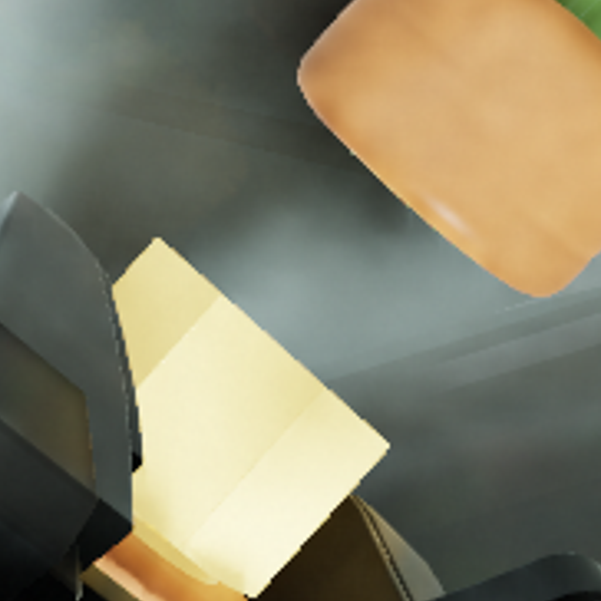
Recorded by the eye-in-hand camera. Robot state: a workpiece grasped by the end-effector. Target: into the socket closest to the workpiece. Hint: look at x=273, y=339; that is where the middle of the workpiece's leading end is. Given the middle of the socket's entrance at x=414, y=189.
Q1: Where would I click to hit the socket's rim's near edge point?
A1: x=405, y=200
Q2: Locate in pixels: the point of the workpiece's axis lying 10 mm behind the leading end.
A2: x=204, y=417
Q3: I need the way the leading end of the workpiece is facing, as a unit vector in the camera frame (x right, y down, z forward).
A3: [0.66, -0.75, 0.00]
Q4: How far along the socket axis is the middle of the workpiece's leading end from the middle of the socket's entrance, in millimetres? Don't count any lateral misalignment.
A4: 17.9 mm
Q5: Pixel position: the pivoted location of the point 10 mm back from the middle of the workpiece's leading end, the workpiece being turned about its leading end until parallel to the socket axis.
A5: x=206, y=412
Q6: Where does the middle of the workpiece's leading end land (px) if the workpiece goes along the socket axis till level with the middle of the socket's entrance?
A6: x=399, y=200
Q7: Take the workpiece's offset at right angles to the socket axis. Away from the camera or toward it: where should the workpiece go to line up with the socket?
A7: Away from it
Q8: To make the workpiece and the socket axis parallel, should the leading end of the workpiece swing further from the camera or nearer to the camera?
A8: nearer
